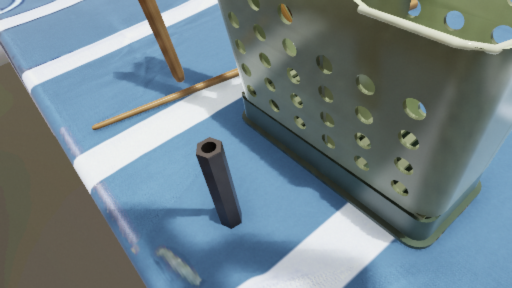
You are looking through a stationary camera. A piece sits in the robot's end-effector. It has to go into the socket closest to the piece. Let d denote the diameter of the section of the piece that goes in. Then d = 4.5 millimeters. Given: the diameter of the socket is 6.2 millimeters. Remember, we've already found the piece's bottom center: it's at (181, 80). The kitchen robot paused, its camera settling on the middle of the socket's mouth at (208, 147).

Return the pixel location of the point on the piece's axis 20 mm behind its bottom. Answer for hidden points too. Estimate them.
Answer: (158, 28)
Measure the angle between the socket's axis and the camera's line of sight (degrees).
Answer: 45.2°
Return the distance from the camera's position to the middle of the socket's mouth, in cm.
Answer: 14.7 cm
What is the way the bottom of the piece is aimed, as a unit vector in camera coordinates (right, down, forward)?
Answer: [0.17, 0.63, 0.76]
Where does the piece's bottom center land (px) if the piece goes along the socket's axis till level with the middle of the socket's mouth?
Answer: (204, 149)
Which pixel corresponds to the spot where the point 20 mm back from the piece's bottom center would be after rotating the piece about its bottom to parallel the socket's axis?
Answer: (162, 25)
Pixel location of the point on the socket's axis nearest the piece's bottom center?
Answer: (186, 78)
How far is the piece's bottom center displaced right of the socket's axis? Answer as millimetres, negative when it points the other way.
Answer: -1.9
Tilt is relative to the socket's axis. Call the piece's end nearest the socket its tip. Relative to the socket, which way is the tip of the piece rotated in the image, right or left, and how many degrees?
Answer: Right, 3.6 degrees
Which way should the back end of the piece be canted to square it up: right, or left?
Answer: It should be canted right.
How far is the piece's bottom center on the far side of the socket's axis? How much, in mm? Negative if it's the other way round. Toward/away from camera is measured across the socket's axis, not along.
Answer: -0.5
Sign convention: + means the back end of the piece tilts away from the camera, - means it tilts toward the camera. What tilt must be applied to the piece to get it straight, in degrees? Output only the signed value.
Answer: +2.5
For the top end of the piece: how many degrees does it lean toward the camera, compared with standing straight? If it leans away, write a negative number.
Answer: +2.5°
